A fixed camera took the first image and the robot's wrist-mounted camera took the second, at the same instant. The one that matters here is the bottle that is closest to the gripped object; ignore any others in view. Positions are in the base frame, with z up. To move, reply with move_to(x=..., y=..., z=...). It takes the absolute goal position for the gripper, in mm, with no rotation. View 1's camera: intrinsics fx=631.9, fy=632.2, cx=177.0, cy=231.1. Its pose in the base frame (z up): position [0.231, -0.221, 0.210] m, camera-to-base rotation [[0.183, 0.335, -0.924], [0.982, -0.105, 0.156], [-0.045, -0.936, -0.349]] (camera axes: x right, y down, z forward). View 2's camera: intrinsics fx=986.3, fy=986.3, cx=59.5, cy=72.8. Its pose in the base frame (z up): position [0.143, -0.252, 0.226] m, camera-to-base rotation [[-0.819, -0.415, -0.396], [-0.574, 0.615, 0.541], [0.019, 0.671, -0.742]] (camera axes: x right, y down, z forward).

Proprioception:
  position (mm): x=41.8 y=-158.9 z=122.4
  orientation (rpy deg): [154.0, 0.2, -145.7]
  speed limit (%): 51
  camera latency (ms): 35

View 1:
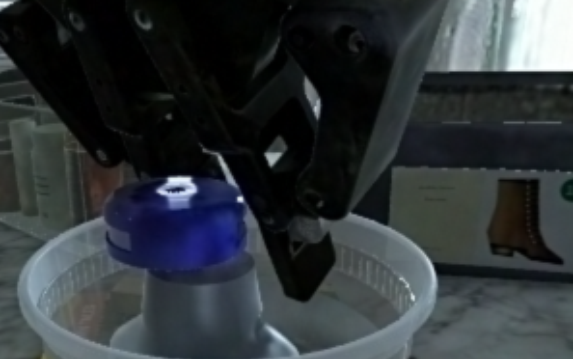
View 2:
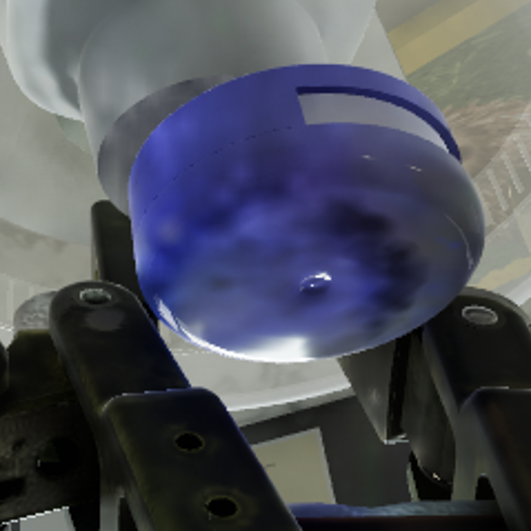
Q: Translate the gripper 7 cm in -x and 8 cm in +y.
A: move_to(x=-28.2, y=-78.9, z=122.4)
